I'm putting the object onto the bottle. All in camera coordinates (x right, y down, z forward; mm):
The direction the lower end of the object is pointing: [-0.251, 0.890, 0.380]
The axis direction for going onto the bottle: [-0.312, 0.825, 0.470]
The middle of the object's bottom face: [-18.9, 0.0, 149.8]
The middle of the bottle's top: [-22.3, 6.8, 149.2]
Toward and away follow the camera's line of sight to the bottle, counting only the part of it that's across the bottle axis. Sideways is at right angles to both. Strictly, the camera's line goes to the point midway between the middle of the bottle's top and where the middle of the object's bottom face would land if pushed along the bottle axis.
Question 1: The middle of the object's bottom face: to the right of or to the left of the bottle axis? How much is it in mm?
1 mm right
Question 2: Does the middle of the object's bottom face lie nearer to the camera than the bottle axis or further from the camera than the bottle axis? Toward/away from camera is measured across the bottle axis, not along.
Further
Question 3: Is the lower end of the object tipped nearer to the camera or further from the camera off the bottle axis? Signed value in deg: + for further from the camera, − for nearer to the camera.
-6
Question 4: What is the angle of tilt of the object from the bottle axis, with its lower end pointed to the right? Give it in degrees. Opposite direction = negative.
4
